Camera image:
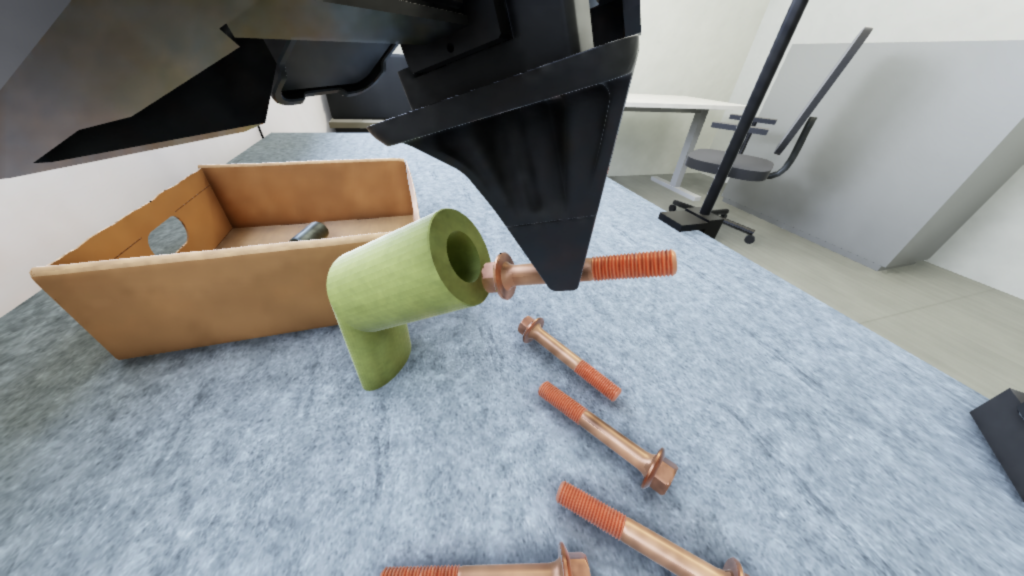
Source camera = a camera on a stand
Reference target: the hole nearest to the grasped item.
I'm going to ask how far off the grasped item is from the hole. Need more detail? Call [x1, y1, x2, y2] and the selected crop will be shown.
[380, 100, 710, 430]
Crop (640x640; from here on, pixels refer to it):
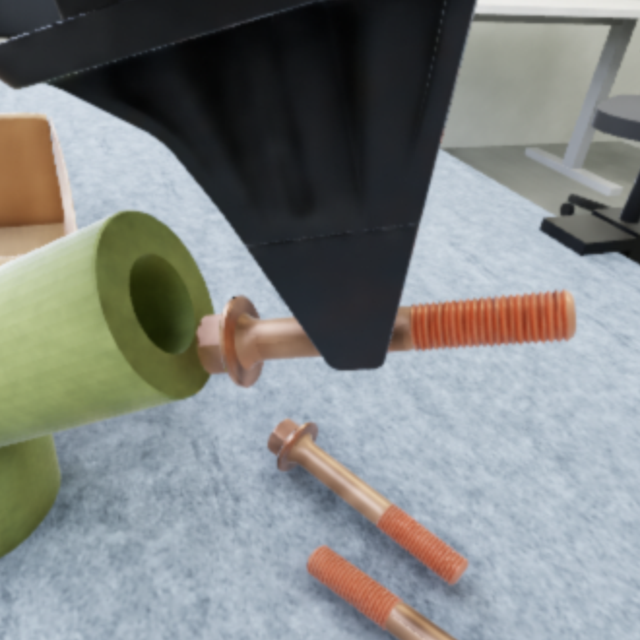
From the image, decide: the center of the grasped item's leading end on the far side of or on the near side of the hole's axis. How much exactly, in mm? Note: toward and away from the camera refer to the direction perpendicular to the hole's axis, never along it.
6.4 mm to the far side
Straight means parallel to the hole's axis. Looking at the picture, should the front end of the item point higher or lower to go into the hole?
lower
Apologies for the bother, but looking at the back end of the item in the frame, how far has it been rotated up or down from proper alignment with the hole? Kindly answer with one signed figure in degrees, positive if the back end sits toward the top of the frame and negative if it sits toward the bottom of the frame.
-11°
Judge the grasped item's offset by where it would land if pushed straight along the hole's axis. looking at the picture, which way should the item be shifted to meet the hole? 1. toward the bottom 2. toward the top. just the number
2
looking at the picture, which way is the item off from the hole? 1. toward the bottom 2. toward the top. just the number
1
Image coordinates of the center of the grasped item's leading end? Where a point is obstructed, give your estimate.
[210, 344]
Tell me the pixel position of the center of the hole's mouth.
[164, 303]
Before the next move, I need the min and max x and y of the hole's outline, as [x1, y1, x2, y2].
[129, 253, 194, 354]
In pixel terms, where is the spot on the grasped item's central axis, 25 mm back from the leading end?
[313, 336]
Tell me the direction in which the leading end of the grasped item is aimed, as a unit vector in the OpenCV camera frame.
[-0.91, 0.06, 0.42]
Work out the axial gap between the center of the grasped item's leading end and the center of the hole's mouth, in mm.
4.1
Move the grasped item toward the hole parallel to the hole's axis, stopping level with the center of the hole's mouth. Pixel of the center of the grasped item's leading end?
[195, 348]
